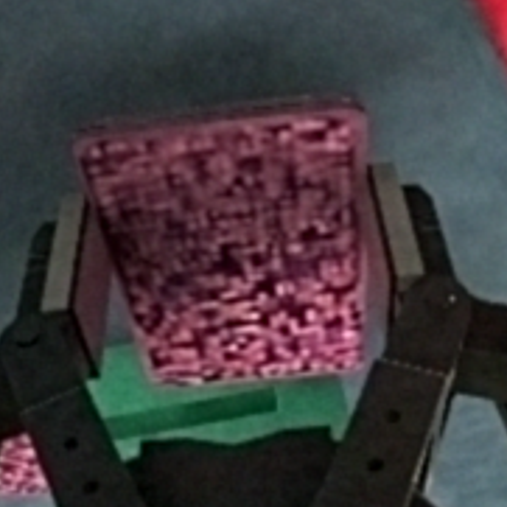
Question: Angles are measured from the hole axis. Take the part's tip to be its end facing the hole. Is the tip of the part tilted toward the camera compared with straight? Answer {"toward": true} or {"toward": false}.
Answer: {"toward": true}

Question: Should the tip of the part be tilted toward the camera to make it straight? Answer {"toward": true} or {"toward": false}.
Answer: {"toward": false}

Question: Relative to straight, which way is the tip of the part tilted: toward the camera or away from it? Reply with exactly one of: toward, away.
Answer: toward

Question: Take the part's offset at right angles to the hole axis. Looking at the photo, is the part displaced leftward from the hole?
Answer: No

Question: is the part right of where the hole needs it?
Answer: yes

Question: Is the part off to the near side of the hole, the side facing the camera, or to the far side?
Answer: near

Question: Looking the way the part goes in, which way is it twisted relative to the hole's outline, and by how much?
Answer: Clockwise, 6°
